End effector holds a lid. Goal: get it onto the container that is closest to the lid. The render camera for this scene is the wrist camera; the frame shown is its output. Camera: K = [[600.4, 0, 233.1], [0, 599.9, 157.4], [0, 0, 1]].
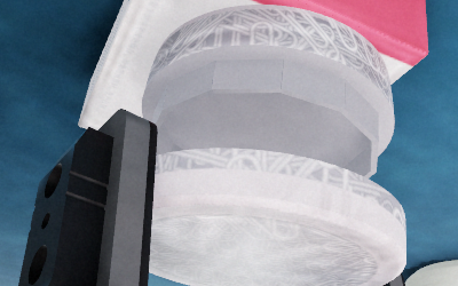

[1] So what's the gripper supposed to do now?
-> Swing the lid's back end 2.8 degrees toward the camera, pivoting on its leading end. Move the lid 8.1 mm away from the camera. Then slide it straight on.
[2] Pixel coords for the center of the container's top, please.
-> (262, 156)
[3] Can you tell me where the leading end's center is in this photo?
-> (254, 216)
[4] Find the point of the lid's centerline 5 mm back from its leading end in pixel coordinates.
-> (252, 238)
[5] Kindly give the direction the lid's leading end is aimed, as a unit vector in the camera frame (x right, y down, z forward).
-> [0.12, -0.89, 0.45]
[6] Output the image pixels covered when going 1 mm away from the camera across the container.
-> 2.0
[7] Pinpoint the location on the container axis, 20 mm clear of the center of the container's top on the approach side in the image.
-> (254, 232)
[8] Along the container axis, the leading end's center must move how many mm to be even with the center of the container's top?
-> 19.7 mm
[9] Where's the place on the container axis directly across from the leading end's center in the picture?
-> (254, 231)
